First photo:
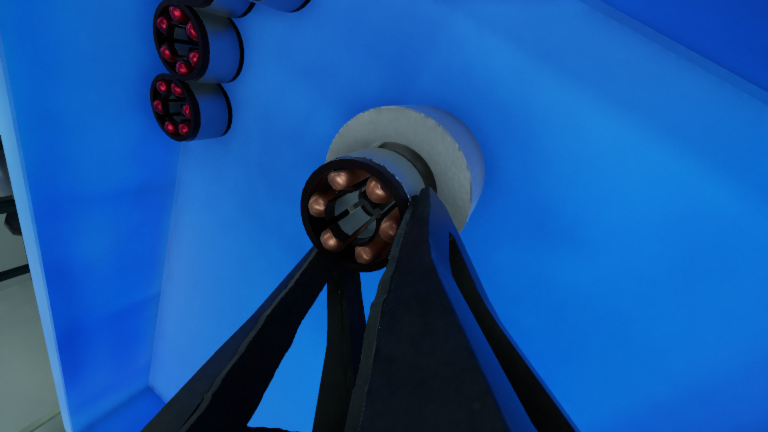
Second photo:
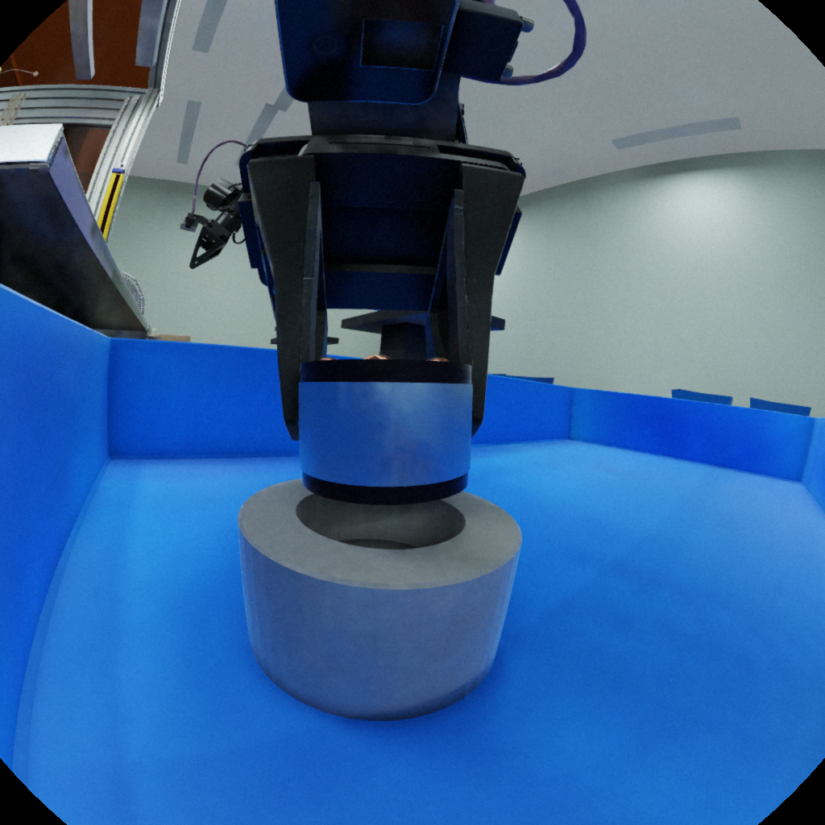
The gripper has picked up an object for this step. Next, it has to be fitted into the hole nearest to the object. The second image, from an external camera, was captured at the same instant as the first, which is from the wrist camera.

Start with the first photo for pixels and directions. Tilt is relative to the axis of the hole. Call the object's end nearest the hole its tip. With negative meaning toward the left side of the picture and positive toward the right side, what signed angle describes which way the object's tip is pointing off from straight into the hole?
-4°
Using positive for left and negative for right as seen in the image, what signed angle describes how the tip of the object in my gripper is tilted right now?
4°
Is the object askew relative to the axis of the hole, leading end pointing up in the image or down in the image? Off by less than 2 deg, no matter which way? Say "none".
none
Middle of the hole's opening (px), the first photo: [389, 190]
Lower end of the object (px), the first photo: [381, 196]
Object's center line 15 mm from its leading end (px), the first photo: [364, 209]
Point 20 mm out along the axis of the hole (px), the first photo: [365, 206]
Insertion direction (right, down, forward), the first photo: [0.42, -0.33, 0.85]
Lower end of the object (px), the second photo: [385, 479]
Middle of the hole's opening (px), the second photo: [381, 511]
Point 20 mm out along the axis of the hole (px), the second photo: [388, 420]
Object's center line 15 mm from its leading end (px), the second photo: [385, 408]
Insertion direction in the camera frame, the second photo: [-0.09, 0.99, 0.08]
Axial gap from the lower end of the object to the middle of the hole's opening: 7 mm
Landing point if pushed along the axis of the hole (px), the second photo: [382, 511]
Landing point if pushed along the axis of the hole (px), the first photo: [389, 191]
